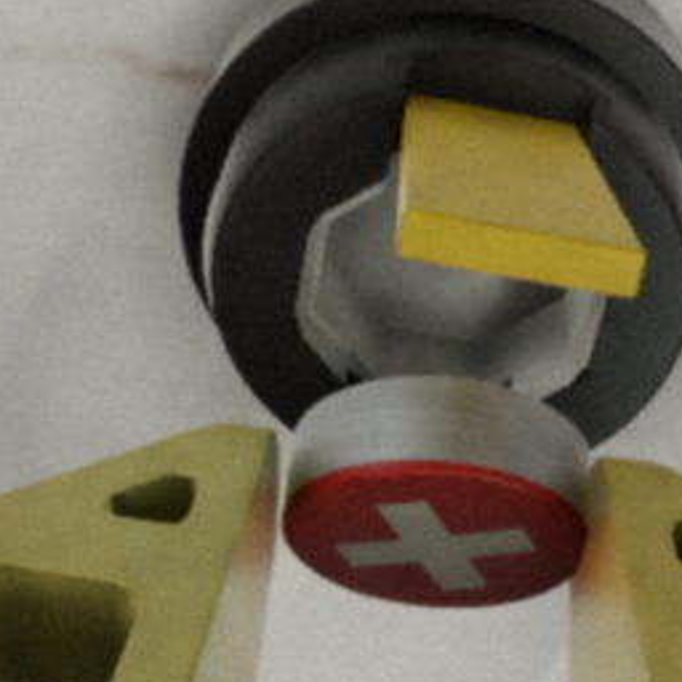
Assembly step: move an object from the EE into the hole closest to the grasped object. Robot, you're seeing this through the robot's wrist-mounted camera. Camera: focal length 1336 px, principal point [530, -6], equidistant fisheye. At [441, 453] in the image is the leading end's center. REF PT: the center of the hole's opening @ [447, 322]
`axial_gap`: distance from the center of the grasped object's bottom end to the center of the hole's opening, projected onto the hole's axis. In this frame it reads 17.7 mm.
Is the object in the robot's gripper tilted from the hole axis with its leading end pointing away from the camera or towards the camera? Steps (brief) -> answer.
If it were straight, the object would be seen about 40° from end-on
It's seen about 60° from end-on
Its tail end leans 60 - 40 = 20° away from the camera, so its leading end points towards the camera
=> towards
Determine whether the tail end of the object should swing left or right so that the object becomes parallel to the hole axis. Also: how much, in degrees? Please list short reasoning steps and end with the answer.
Leading end at [441, 453]
10 mm back along its center line: [433, 573]
If it were straight, that would be at [437, 545]
The difference has a component of 3.7 px left
At about 14.52 px/mm, that's 3.7 / 14.52 = 0.3 mm
Its tail end leans asin(0.3 / 10) = 2° that way, so its leading end points right
=> right, 2 deg
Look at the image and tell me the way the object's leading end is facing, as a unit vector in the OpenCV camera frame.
[0.02, -0.64, 0.77]
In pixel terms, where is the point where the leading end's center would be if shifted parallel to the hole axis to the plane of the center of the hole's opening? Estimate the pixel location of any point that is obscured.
[447, 322]
